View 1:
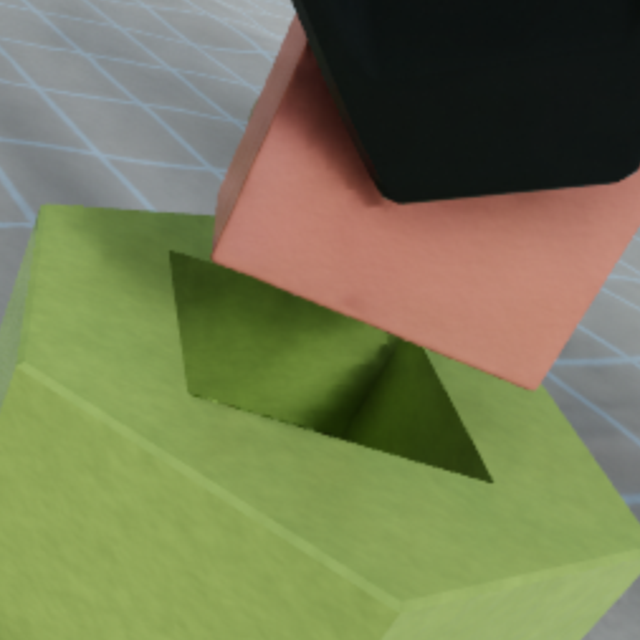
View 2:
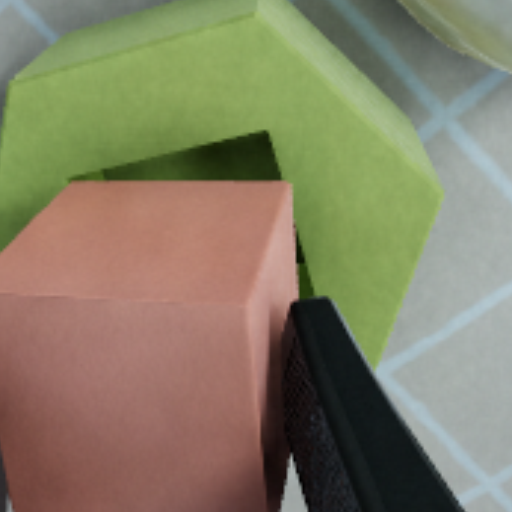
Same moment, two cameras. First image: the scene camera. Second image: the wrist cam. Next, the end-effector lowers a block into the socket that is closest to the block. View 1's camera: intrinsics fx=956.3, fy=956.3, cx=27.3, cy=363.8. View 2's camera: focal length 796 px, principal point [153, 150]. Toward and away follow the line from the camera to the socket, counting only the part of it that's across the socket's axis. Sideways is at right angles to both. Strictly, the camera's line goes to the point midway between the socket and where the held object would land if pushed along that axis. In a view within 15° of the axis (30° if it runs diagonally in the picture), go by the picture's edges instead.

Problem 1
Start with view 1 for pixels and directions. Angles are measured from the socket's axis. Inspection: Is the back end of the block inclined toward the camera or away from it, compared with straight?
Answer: The back end is inclined 8° away from the camera.
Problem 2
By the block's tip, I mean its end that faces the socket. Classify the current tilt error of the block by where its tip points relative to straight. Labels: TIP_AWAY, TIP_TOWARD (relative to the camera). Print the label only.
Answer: TIP_TOWARD
